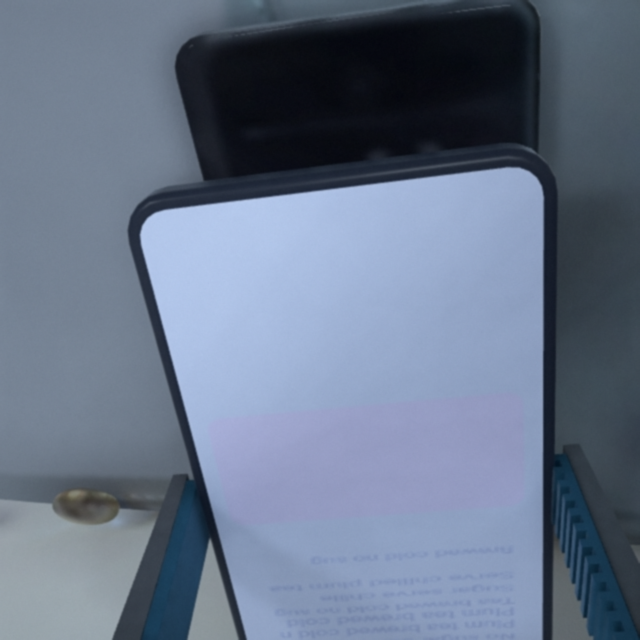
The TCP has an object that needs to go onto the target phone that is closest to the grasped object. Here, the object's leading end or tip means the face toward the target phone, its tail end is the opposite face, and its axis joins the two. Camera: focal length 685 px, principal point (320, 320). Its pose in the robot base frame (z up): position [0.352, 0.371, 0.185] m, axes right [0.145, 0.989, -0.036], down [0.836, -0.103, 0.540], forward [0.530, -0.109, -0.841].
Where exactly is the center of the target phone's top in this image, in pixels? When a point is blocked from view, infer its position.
(390, 344)
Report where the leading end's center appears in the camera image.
(372, 476)
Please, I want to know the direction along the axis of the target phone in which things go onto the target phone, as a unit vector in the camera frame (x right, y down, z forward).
[0.04, -0.54, 0.84]
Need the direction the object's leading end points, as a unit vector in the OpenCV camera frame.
[0.05, -0.44, 0.90]
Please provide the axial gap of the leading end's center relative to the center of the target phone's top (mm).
43.4 mm
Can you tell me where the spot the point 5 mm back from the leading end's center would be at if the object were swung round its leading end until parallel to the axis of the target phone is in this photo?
(373, 492)
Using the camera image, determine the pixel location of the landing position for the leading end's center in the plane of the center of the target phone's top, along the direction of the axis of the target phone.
(368, 368)
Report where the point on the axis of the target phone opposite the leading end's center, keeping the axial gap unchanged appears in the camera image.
(399, 450)
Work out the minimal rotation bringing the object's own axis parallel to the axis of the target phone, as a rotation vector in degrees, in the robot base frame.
[0, 6, 0]
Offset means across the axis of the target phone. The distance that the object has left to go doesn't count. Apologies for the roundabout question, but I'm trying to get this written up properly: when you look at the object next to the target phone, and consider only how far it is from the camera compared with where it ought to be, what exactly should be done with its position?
Move it closer to the camera
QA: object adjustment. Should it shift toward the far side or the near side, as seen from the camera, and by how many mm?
Near side, 8.1 mm
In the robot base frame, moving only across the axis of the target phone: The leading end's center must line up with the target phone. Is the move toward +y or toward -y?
+y
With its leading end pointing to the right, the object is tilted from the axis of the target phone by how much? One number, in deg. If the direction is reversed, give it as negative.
0
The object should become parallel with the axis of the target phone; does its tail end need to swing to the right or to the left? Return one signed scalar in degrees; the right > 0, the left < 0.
0
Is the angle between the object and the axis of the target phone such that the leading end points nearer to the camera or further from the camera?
Further
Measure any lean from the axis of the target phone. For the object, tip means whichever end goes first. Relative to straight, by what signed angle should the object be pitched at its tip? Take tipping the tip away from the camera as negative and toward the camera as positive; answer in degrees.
+6°
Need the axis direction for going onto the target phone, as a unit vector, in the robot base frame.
[0.00, 0.00, -1.00]
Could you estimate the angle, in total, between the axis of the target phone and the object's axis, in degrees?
6°
